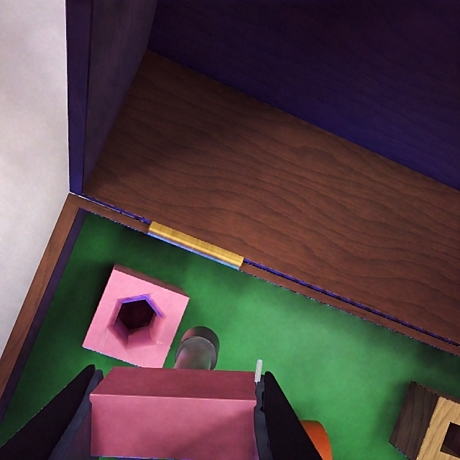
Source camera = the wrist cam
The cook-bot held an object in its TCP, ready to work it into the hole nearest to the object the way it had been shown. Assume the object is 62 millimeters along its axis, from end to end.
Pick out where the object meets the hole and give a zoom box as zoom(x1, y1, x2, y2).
zoom(60, 190, 330, 460)
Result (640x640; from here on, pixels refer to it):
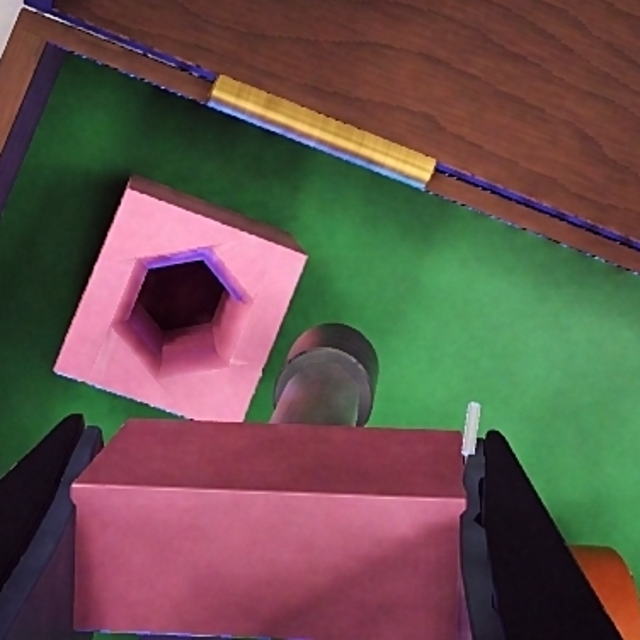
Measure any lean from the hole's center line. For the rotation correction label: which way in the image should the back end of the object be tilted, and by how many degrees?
Right, 12°
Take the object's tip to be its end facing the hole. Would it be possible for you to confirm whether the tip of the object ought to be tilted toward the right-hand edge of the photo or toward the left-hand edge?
It ought to be tilted toward the left-hand edge.
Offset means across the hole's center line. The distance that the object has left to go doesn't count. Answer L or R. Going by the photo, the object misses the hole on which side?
R
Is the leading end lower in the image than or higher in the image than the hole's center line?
lower
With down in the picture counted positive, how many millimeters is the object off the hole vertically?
4.4 mm
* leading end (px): (333, 368)
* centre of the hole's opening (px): (182, 313)
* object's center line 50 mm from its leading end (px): (284, 510)
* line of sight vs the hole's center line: 10 degrees
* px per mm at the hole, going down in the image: 7.5
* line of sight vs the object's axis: 14 degrees
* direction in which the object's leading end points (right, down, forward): [0.03, -0.03, 1.00]
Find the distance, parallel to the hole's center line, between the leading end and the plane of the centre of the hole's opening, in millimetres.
Unclear when looking along the axis: roughly 4 to 23 mm. A side view would help.
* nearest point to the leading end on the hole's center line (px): (184, 338)
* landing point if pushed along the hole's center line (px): (317, 340)
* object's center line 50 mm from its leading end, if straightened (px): (407, 499)
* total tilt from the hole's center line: 12 degrees
